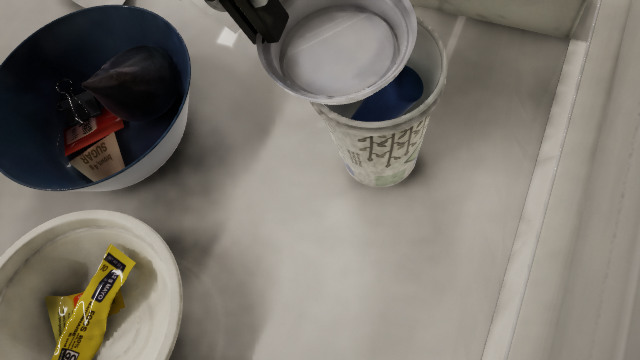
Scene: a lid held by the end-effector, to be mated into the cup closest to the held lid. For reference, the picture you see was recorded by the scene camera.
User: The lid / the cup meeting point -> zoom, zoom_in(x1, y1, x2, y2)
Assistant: zoom_in(160, 0, 470, 310)
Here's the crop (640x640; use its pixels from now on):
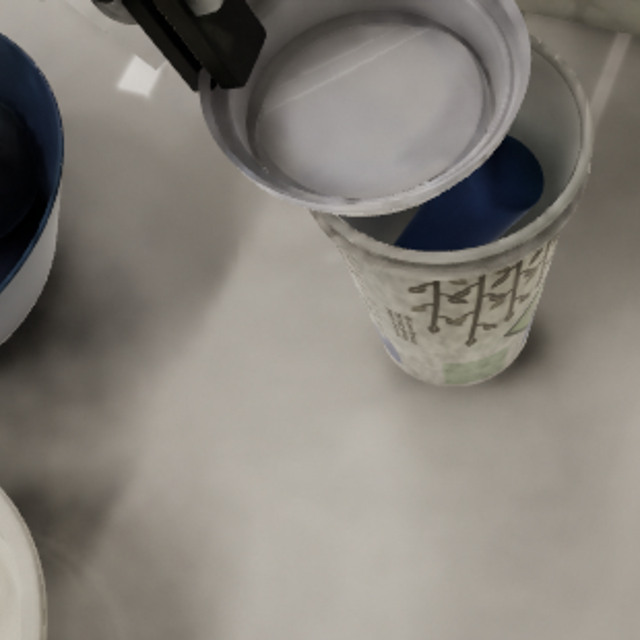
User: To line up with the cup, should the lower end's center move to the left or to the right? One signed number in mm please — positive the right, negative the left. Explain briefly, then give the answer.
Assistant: Lower end at (369, 108), cup at (439, 130)
Gap along the axis ≈ 11.5 mm
Pushed straight in, it lands at (373, 132)
Its miss has a component of 66.7 px to the left
Scale that way ≈ 3.35 px/mm
Offset = 66.7 / 3.35 = 19.9 mm
Answer: 19.9
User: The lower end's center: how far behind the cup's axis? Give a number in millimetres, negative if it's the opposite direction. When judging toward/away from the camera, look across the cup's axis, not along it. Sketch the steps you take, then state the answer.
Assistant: Lower end at (369, 108), cup at (439, 130)
Gap along the axis ≈ 11.5 mm
Pushed straight in, it lands at (373, 132)
Its miss has a component of 6.5 px away from the viewer
Scale that way ≈ 2.71 px/mm
Offset = 6.5 / 2.71 = 2.4 mm
Answer: 2.4
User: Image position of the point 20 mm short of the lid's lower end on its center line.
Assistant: (361, 63)
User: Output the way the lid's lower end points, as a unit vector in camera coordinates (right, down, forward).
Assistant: [0.13, 0.40, 0.91]
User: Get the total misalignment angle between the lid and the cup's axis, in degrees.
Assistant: 1°
